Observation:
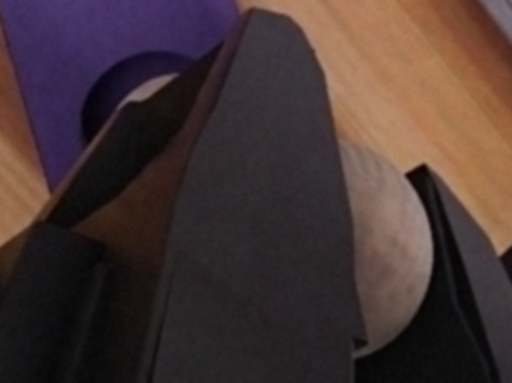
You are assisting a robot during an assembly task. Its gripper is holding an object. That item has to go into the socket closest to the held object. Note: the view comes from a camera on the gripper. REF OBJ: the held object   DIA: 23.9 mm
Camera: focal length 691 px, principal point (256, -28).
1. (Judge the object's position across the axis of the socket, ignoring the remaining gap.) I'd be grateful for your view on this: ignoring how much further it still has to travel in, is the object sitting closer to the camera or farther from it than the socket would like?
closer
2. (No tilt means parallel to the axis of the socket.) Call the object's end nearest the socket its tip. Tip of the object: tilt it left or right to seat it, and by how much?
Right by 12°
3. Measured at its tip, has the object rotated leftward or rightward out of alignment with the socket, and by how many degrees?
Leftward, 12°
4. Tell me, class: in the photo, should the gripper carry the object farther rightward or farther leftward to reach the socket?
It should carry it farther leftward.
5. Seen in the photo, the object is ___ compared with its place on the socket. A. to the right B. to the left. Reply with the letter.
A
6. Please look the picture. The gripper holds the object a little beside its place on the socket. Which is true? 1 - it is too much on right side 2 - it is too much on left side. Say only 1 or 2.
1
